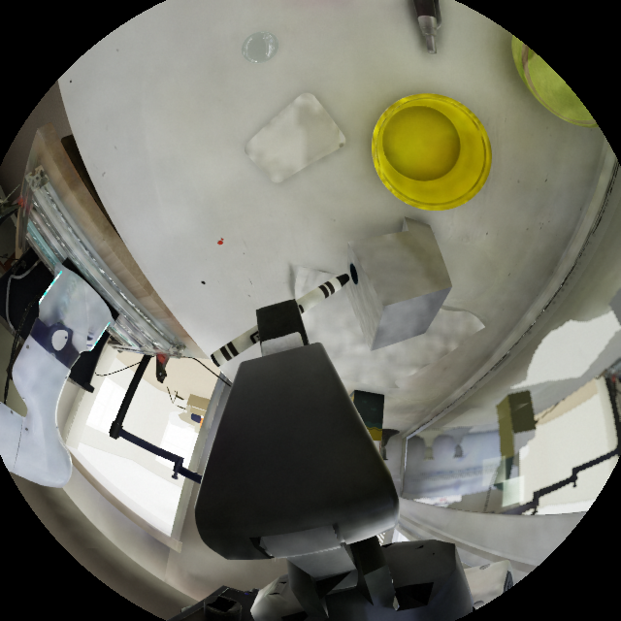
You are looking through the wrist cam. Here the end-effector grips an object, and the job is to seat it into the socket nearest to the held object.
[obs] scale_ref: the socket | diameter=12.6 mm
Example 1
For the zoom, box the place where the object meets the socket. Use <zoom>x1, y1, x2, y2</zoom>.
<zoom>290, 220, 390, 320</zoom>
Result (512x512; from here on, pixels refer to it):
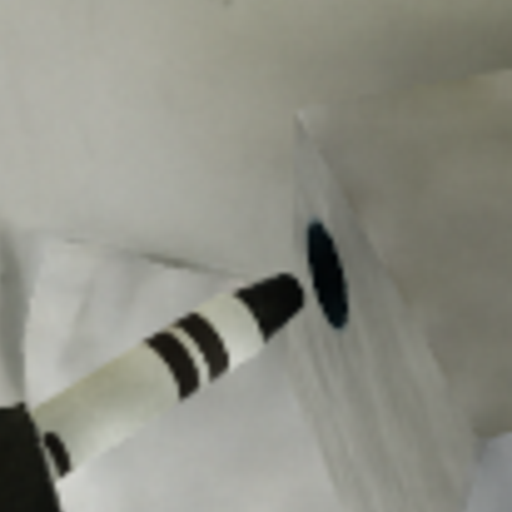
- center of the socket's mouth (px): (326, 275)
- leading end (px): (295, 288)
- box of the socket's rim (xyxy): [306, 220, 347, 329]
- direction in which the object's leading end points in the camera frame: [0.80, -0.52, 0.31]
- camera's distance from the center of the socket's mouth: 13.6 cm
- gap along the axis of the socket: 2.5 mm
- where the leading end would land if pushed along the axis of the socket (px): (315, 283)
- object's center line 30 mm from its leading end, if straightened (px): (43, 350)
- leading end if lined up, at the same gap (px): (305, 280)
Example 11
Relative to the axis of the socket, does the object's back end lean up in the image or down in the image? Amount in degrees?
down, 16°
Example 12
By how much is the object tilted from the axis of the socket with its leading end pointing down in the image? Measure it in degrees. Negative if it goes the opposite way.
-16
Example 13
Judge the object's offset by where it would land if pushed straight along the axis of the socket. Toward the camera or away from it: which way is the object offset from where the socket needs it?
Away
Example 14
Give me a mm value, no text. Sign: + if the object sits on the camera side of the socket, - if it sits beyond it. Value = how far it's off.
-5.1
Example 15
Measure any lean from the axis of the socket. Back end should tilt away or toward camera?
away
